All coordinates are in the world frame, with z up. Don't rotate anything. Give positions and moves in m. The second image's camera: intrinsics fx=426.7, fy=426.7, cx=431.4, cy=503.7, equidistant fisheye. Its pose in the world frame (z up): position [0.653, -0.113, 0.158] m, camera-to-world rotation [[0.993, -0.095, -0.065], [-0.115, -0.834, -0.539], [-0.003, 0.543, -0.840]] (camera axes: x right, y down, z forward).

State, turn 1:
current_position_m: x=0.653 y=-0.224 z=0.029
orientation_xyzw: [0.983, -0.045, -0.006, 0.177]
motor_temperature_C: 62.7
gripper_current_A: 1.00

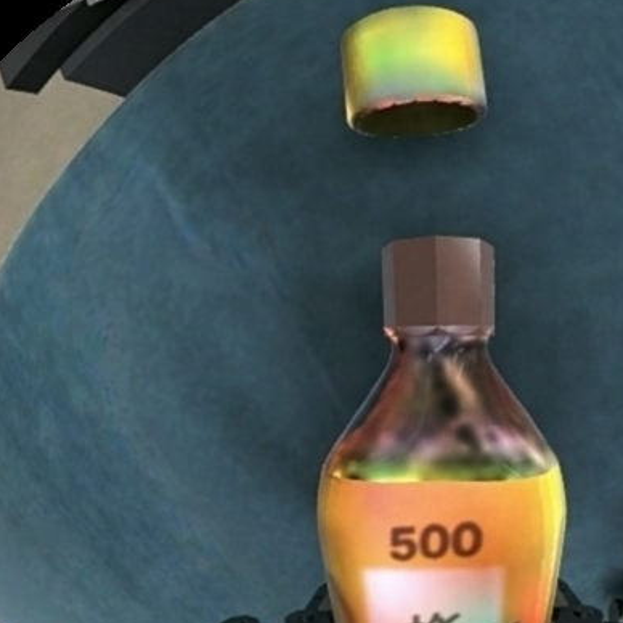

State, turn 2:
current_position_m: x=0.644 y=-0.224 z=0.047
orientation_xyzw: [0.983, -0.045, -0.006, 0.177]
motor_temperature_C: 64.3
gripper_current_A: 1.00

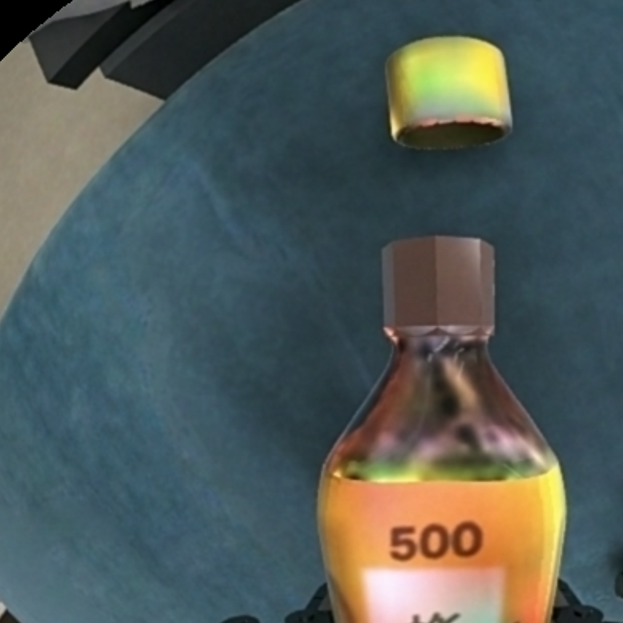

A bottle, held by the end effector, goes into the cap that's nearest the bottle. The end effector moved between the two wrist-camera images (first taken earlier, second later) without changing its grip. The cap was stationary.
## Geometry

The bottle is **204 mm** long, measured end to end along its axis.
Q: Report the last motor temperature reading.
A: 64.3 C
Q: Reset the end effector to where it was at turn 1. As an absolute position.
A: x=0.653 y=-0.224 z=0.029
